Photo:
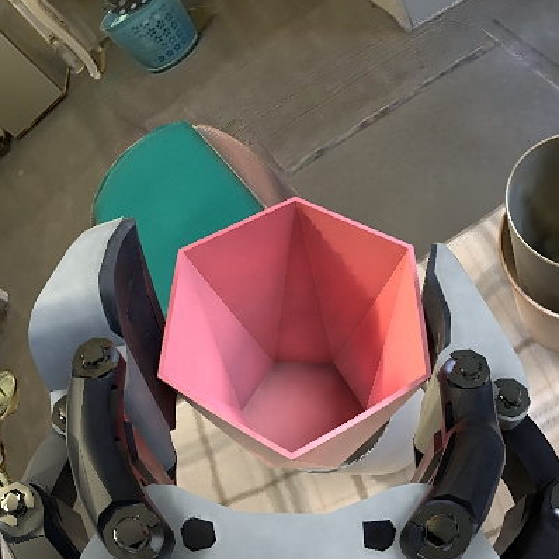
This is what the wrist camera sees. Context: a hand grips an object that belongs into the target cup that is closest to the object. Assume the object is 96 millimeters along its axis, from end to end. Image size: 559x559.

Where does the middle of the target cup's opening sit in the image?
(321, 396)
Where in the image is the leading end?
(303, 413)
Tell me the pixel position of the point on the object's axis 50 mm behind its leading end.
(300, 374)
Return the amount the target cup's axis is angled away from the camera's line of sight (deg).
25.7°
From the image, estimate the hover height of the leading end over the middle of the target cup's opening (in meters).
0.0186 m
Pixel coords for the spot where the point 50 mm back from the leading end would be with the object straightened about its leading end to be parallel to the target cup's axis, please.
(241, 389)
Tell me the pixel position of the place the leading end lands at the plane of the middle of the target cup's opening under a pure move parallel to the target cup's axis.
(320, 419)
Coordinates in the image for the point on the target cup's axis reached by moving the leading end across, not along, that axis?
(304, 388)
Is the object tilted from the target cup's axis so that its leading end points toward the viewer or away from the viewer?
away
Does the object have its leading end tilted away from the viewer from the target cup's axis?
yes
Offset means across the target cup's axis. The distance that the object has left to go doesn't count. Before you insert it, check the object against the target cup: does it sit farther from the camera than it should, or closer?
Closer
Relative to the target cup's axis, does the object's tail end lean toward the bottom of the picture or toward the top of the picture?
up
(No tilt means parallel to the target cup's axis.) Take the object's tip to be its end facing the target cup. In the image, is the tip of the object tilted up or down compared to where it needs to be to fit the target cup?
down
